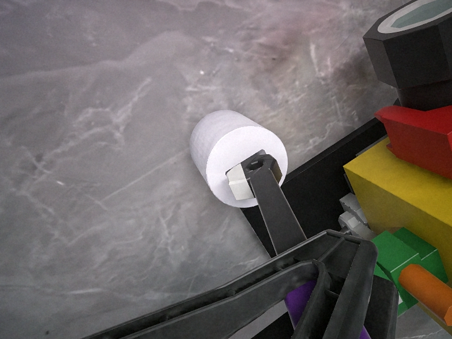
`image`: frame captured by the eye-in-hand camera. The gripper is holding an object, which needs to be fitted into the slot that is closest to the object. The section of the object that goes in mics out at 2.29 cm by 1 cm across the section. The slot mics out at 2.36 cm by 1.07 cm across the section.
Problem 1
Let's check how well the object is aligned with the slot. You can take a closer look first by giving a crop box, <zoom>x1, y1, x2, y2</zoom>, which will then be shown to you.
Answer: <zoom>170, 80, 390, 300</zoom>
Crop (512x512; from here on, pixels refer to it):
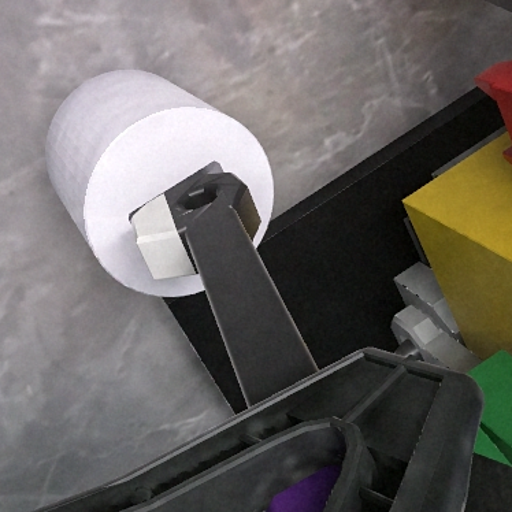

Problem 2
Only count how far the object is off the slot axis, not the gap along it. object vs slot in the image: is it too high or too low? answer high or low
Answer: high

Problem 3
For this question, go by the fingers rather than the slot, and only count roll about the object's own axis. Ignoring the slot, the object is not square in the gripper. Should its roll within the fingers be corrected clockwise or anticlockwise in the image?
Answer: Anticlockwise

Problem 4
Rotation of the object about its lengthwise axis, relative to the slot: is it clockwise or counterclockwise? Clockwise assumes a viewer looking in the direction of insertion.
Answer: Clockwise

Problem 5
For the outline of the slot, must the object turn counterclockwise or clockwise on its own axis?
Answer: Counterclockwise

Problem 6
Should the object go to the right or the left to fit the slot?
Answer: It should go to the right.

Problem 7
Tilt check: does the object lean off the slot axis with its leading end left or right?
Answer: Right

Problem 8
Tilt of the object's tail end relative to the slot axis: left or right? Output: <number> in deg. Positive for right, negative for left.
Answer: -9

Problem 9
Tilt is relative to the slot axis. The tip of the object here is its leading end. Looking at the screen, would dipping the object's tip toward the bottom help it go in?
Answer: Yes
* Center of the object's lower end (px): (189, 203)
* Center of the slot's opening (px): (182, 206)
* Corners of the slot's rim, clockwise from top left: (126, 215), (217, 158), (237, 197), (148, 253)
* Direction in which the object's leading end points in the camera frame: [-0.10, -0.41, 0.91]
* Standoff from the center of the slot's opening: 16.8 mm
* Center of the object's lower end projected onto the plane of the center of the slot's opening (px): (164, 179)
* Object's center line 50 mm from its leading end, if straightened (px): (300, 309)
